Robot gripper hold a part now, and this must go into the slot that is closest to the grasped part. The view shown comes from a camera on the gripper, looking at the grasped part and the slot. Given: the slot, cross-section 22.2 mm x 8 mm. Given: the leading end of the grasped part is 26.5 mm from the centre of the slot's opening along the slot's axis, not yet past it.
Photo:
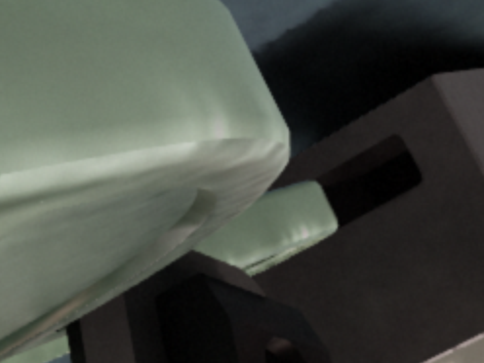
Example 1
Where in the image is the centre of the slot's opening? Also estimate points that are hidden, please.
[347, 191]
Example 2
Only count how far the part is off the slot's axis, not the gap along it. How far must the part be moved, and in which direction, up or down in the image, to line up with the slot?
2.0 mm up
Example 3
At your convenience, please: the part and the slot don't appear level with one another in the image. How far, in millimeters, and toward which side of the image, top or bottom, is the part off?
Toward the bottom, 2.0 mm
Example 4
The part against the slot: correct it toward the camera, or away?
away
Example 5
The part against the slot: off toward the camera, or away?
toward the camera
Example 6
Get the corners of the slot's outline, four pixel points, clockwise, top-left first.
[274, 202], [398, 131], [425, 180], [299, 250]
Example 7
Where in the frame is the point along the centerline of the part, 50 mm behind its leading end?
[64, 307]
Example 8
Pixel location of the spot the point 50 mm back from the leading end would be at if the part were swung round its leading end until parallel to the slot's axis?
[88, 297]
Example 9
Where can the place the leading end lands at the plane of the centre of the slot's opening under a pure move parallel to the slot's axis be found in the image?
[360, 202]
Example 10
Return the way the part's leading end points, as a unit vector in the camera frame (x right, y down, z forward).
[0.46, -0.14, 0.88]
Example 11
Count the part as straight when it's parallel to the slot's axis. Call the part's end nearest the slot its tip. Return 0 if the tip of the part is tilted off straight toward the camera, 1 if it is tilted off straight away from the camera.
0
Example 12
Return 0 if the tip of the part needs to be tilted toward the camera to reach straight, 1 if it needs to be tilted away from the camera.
1
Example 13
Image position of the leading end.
[290, 227]
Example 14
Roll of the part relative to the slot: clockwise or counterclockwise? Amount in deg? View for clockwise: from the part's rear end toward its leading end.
clockwise, 1°
